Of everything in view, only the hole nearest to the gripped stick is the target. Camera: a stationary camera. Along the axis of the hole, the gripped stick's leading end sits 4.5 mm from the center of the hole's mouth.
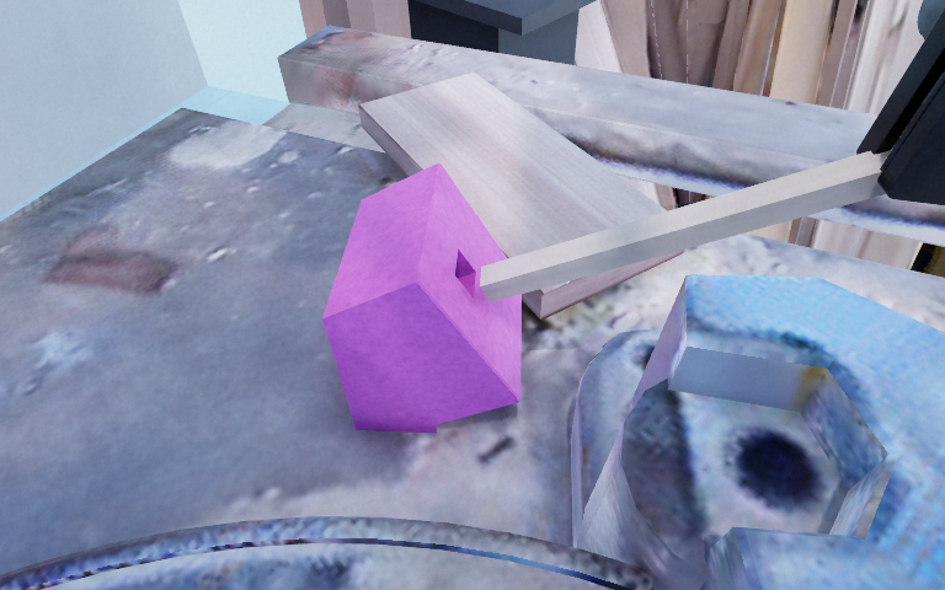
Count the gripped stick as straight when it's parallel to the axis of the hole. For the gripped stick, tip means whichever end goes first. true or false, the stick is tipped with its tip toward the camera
true
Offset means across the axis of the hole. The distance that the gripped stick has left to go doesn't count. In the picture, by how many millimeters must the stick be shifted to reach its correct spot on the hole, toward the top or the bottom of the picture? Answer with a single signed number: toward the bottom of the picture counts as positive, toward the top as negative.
-5.0 mm
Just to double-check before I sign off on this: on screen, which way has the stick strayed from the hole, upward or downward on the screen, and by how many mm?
Downward, 5.0 mm
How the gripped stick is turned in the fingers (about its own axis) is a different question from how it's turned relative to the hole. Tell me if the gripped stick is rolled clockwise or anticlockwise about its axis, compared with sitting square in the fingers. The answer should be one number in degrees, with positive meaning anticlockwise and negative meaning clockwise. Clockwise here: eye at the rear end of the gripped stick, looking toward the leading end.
2
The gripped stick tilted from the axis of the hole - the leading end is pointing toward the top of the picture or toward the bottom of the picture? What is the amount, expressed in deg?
4° up
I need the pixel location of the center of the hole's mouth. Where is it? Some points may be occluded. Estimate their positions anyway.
x=465, y=273
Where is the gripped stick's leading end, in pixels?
x=485, y=284
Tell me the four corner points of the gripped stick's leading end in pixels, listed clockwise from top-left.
x=481, y=266, x=490, y=282, x=490, y=302, x=480, y=286
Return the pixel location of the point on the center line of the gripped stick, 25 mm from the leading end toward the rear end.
x=570, y=260
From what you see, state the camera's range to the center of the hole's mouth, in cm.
17.1 cm
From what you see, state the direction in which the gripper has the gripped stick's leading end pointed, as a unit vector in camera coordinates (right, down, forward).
[-0.91, 0.26, 0.33]
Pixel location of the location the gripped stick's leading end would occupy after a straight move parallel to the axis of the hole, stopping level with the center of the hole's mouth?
x=472, y=289
